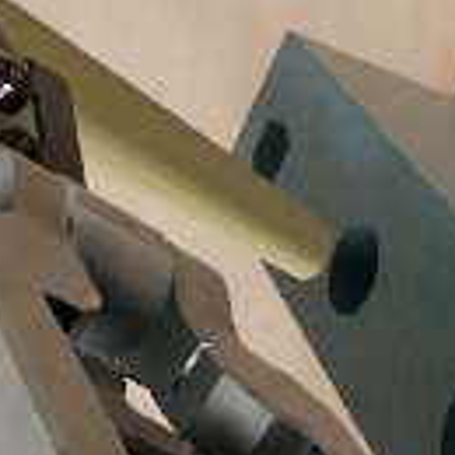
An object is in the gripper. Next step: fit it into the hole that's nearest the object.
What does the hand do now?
Swing the object's tail end 8 degrees toward the bottom of the picture and 11 degrees further from the camera, pivoting on its leading end. Move the object 0.0019 m nearer to the camera. Then slide it straight in.

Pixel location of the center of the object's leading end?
[310, 249]

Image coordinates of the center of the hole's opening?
[352, 267]

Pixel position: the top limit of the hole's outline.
[365, 221]

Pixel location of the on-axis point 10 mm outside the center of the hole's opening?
[292, 244]

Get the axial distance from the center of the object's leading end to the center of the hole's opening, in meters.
0.0061

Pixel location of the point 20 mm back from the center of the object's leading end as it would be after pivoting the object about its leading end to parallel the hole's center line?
[187, 202]

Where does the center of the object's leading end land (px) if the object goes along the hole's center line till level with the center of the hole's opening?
[347, 262]
